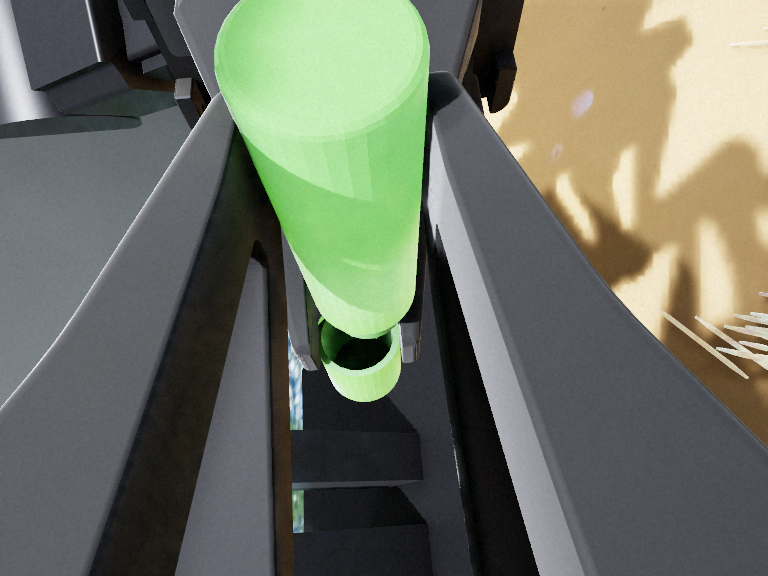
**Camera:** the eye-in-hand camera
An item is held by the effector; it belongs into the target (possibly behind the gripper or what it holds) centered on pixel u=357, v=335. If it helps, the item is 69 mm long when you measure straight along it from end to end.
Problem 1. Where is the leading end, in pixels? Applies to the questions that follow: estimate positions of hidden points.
(367, 303)
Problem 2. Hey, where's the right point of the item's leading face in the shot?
(403, 296)
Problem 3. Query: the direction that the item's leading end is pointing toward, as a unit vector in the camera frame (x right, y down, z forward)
[0.03, 0.36, 0.93]
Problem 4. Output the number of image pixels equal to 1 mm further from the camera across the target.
4.2
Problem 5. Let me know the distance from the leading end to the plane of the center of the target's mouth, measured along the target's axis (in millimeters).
13
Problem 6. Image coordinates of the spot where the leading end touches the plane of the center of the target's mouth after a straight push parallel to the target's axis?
(370, 327)
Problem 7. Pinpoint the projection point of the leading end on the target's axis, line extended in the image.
(351, 312)
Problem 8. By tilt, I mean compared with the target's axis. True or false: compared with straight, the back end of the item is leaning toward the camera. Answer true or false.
true
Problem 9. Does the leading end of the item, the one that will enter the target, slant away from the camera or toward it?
away
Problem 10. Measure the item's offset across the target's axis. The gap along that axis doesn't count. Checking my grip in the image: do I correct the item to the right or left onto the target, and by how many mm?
Left, 3 mm
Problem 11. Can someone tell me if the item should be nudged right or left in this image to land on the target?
It should be nudged left.
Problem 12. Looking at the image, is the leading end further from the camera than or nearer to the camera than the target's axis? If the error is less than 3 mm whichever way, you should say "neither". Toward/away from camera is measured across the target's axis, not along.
neither
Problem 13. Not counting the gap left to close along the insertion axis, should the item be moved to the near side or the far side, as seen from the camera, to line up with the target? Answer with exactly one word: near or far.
near
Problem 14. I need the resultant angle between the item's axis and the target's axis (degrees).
4
